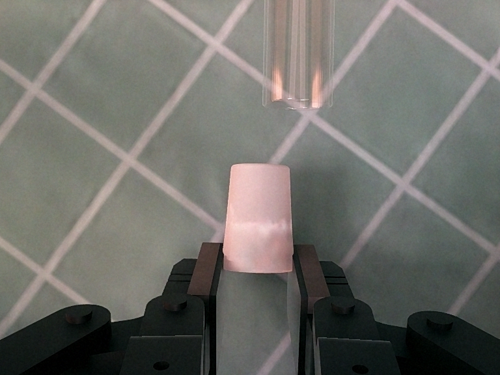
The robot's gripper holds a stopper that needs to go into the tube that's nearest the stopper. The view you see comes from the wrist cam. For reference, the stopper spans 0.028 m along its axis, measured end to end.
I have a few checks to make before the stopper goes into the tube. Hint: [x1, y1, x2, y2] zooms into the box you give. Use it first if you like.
[130, 70, 370, 310]
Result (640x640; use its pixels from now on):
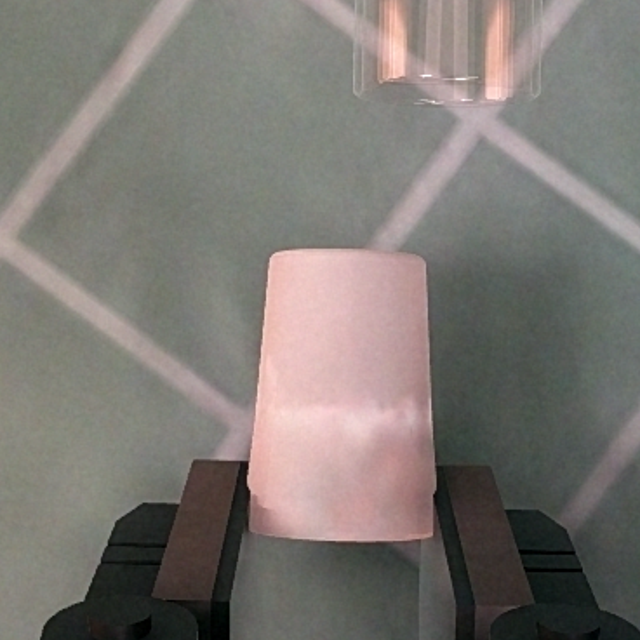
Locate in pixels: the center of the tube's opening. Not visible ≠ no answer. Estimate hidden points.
(446, 95)
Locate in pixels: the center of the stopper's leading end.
(347, 255)
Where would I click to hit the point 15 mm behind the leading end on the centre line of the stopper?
(344, 402)
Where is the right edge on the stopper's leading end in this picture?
(426, 256)
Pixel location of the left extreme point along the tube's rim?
(360, 94)
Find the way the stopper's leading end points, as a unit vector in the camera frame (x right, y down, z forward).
[0.03, -1.00, 0.05]
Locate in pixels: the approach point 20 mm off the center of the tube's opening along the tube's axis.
(441, 283)
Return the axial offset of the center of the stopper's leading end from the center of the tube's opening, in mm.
17.3 mm
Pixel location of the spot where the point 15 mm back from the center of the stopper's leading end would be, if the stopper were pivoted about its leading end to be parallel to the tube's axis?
(344, 402)
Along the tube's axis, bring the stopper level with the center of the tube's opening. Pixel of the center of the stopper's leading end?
(351, 84)
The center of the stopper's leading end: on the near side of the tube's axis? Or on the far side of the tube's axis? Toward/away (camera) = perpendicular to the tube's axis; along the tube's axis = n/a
Near side
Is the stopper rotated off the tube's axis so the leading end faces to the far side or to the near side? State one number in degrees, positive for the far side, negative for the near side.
4
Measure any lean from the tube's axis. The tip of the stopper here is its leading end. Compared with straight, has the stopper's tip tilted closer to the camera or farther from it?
Farther from the camera.
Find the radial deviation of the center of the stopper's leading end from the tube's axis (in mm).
12.2 mm
